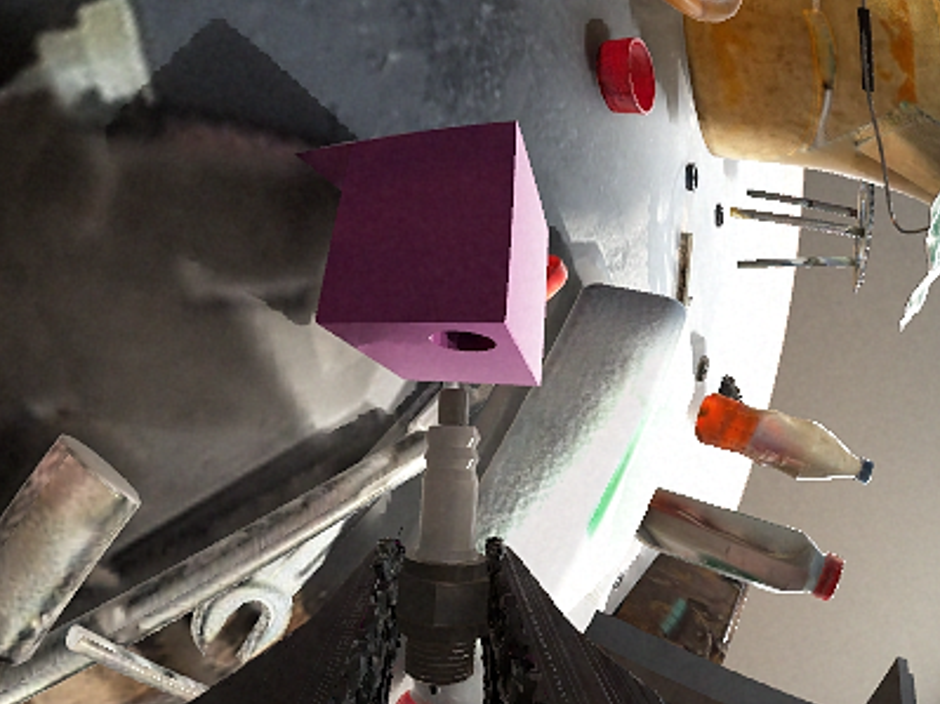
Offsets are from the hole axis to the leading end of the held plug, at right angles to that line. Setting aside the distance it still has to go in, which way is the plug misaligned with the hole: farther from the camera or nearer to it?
Farther

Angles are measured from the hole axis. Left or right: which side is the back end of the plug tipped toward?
Right

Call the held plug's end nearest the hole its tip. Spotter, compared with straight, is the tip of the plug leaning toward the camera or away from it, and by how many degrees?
Toward the camera, 5°

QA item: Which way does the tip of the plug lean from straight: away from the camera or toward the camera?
The tip leans 5° toward the camera.
